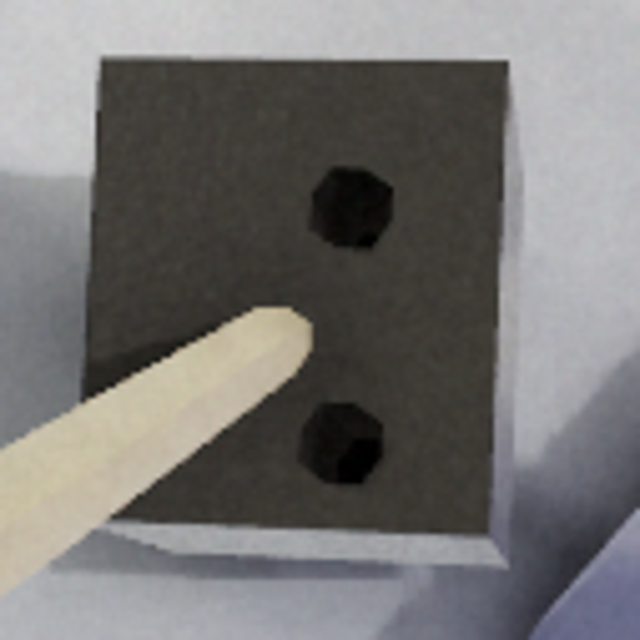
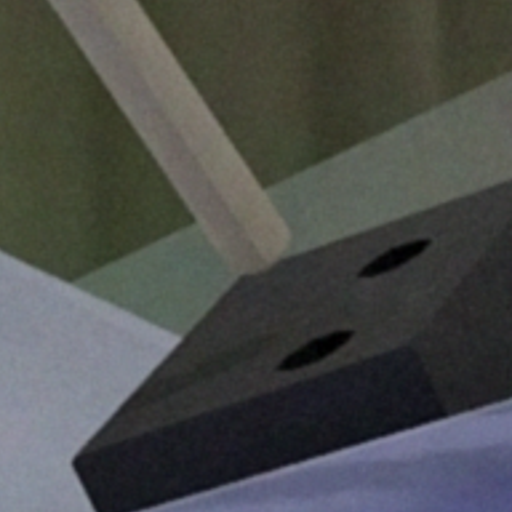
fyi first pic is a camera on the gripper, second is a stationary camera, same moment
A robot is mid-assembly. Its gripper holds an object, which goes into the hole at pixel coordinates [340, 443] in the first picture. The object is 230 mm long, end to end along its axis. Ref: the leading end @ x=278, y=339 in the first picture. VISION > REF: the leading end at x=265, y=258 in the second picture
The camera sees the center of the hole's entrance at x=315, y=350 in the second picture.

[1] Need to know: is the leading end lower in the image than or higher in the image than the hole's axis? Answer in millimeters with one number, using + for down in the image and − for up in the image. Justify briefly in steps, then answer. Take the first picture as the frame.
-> Leading end at x=278, y=339, hole at x=340, y=443
Gap along the axis ≈ 7.3 mm
Pushed straight in, it lands at x=287, y=349
Its miss has a component of 95.2 px up in the image
Scale that way ≈ 11.44 px/mm
Offset = 95.2 / 11.44 = 8.3 mm
So: -8.3
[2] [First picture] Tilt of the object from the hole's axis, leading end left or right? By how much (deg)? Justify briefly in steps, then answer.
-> Leading end at x=278, y=339
50 mm back along its center line: x=178, y=404
If it were straight, that would be at x=199, y=250
The difference has a component of 23.5 px left
At about 14.68 px/mm, that's 23.5 / 14.68 = 1.6 mm
Its tail end leans asin(1.6 / 50) = 2° that way, so its leading end points right
So: 2 degrees right
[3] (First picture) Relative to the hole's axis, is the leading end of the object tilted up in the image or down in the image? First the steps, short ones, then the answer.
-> Leading end at x=278, y=339
50 mm back along its center line: x=178, y=404
If it were straight, that would be at x=199, y=250
The difference has a component of 151.0 px down in the image
At about 14.68 px/mm, that's 151.0 / 14.68 = 10.3 mm
Its tail end leans asin(10.3 / 50) = 12° that way, so its leading end points up in the image
So: Up
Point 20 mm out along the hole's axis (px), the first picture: x=319, y=422
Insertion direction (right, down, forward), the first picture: [0.20, 0.09, 0.98]
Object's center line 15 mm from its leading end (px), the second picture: x=178, y=128
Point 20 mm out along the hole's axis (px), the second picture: x=216, y=149
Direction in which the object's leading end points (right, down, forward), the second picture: [0.50, 0.79, 0.35]
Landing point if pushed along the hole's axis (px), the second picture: x=300, y=329
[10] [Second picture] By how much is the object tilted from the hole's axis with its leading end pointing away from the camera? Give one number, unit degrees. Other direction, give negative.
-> 10
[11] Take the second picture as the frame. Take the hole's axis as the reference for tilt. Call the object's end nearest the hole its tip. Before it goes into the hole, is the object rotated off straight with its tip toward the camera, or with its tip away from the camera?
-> It's rotated with its tip away from the camera.
